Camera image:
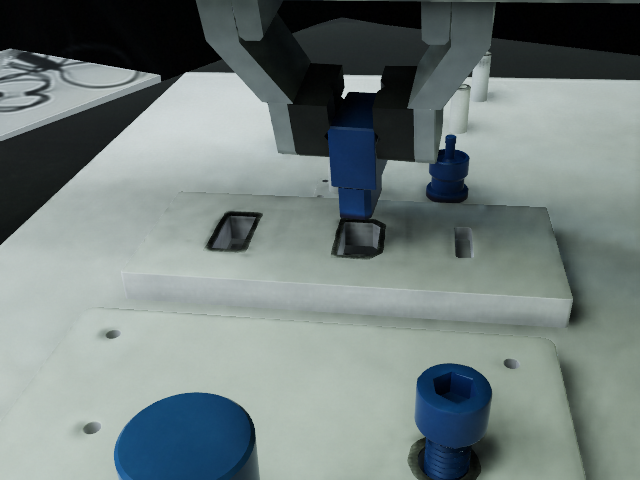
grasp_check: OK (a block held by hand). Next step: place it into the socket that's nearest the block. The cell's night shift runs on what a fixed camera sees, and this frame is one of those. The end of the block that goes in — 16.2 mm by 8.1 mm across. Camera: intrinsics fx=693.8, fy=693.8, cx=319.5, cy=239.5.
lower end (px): (362, 202)
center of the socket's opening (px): (359, 237)
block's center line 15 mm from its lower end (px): (360, 152)
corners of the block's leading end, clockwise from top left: (354, 184), (382, 187), (370, 220), (339, 217)
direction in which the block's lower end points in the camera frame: [0.07, 0.81, 0.59]
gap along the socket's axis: 14.1 mm
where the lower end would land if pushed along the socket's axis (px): (361, 247)
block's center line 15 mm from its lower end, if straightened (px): (362, 149)
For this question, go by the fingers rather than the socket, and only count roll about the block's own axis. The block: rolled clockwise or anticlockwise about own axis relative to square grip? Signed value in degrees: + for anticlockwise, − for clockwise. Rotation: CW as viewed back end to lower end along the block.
-1
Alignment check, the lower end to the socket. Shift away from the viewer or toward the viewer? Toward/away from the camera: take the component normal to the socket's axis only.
away
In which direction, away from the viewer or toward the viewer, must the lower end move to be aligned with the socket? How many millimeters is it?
5.6 mm away
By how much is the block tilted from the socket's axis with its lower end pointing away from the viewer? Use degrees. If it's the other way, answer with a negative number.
+6
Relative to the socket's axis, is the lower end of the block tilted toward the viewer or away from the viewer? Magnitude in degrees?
6 degrees away
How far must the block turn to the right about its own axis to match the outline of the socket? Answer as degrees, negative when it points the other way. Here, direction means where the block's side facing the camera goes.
+7
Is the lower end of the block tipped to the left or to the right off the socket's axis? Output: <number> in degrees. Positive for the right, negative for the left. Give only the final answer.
+2
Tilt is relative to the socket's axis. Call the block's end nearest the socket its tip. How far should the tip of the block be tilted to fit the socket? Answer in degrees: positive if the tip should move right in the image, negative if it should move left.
-2°
